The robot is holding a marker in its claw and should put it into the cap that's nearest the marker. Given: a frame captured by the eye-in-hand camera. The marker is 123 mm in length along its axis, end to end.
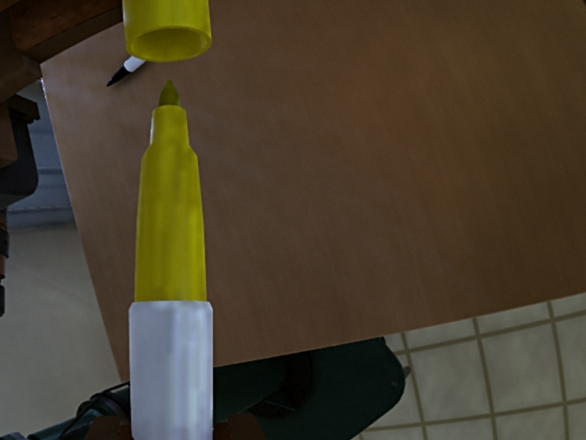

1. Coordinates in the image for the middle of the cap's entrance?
(168, 45)
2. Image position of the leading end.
(169, 81)
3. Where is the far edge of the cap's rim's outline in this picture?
(169, 59)
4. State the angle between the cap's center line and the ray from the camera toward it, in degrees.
63°
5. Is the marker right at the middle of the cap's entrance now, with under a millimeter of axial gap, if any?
No
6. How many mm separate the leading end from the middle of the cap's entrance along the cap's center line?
5 mm
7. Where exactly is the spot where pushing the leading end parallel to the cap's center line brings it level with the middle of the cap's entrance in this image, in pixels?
(167, 56)
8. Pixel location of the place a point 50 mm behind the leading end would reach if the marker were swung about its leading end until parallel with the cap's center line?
(190, 383)
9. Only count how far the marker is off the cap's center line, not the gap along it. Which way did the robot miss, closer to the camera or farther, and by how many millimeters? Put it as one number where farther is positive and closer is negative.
+4 mm
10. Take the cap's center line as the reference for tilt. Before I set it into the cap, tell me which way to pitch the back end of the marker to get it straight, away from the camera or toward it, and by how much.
Away from the camera by 10°
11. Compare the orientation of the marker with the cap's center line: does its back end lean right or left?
Left
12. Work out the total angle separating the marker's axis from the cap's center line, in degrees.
11°
